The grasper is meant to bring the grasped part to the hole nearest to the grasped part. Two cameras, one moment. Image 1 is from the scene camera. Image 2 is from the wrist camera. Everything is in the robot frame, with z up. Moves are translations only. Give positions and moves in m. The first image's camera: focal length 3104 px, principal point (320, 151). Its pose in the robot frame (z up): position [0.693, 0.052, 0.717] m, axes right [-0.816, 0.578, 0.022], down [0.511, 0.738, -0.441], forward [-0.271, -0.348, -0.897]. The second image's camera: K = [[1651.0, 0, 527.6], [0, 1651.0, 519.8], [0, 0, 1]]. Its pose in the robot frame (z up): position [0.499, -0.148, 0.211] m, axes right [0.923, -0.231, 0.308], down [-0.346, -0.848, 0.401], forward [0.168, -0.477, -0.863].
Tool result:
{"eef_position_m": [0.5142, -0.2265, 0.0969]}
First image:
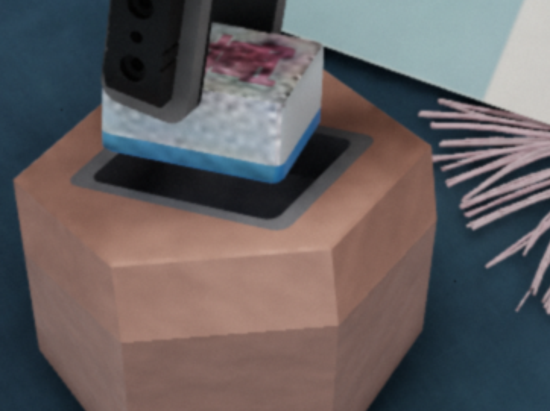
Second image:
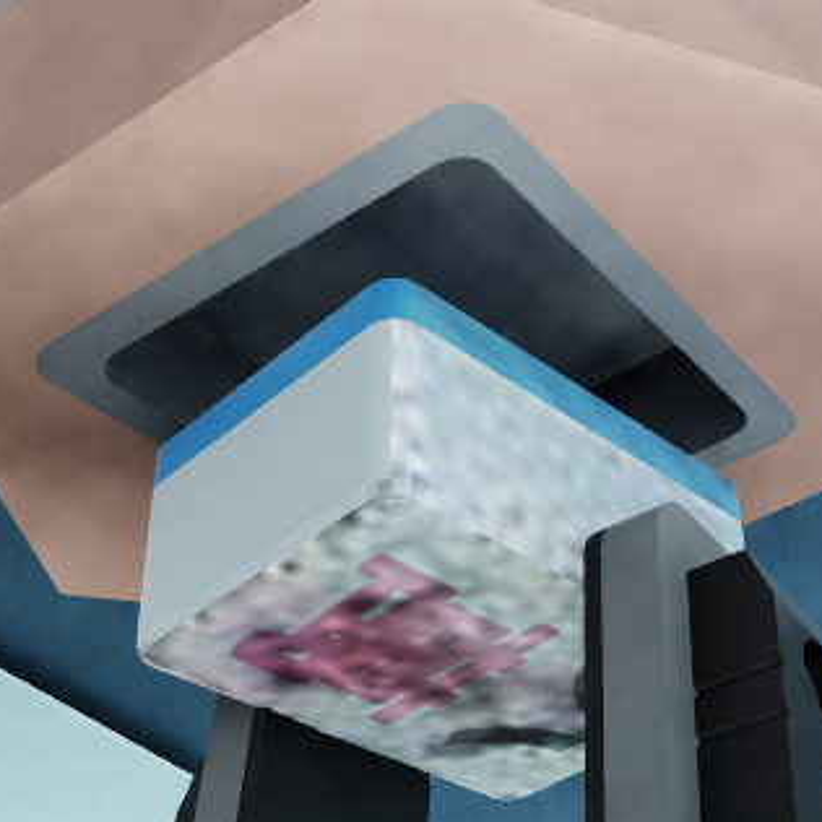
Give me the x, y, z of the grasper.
[0.5142, -0.2265, 0.0969]
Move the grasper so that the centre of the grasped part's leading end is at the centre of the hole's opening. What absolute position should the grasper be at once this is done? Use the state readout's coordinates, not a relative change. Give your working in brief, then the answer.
Now at [0.5142, -0.2265, 0.0969]
Move by [0.0013, 0.0060, -0.0009]
x: 0.5142 + 0.0013 = 0.5155
y: -0.2265 + 0.0060 = -0.2205
z: 0.0969 - 0.0009 = 0.0960
Answer: [0.5155, -0.2205, 0.0960]
